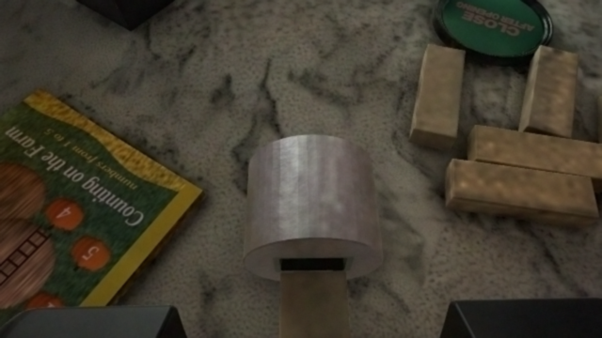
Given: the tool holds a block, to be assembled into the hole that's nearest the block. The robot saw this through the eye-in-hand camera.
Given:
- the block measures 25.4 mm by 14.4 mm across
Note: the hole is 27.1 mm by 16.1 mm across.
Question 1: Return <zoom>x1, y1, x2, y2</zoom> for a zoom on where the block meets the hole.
<zoom>230, 188, 380, 338</zoom>
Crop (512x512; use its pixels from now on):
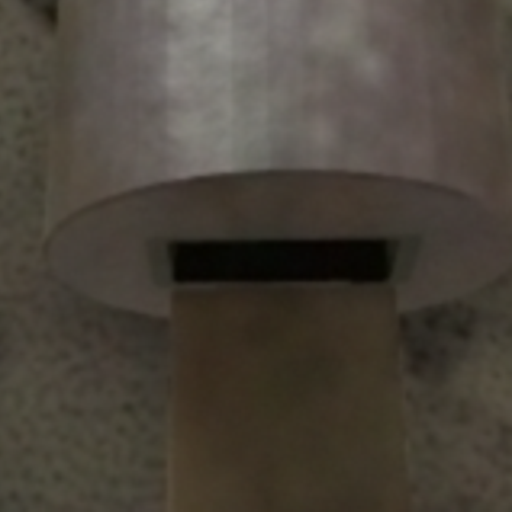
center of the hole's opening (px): (282, 261)
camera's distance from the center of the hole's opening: 17.3 cm
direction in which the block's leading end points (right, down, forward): [-0.01, -0.85, 0.52]
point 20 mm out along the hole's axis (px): (287, 434)
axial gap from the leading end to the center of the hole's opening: 5.7 mm
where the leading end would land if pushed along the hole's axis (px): (282, 254)
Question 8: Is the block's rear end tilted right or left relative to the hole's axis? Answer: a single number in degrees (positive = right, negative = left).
0
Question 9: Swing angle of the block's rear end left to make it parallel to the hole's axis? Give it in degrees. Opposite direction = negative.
0
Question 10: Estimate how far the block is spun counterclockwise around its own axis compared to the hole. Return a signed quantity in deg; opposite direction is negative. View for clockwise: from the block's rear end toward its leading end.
2
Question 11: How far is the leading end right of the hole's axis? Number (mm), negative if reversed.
0.0
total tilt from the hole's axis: 1°
